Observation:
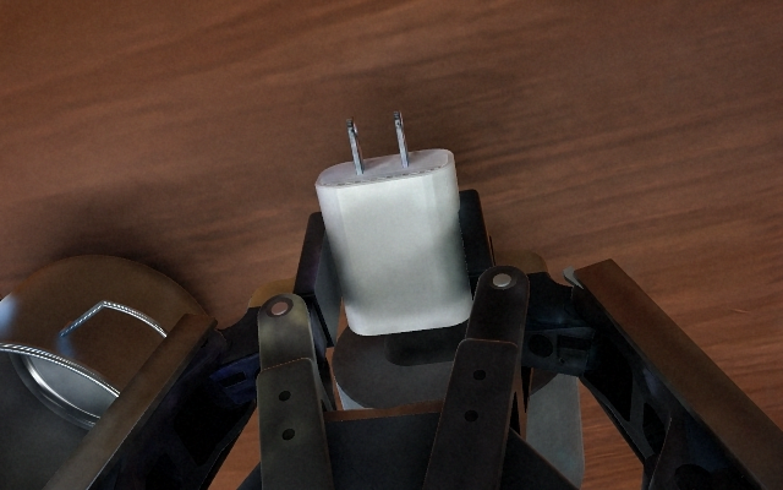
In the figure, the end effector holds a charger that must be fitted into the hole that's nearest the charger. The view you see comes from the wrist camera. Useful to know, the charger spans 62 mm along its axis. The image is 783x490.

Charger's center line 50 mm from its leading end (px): x=382, y=156
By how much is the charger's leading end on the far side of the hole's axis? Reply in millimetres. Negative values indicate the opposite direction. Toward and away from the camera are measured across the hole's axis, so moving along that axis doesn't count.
-1
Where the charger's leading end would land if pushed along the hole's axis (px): x=418, y=342
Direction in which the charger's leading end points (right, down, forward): [0.18, 0.90, 0.40]
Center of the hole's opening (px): x=448, y=335
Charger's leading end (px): x=411, y=311
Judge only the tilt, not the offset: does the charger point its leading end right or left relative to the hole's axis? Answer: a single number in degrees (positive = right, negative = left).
-1
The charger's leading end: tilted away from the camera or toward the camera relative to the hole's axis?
Toward
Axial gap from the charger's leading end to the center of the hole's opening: 12 mm
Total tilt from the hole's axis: 2°
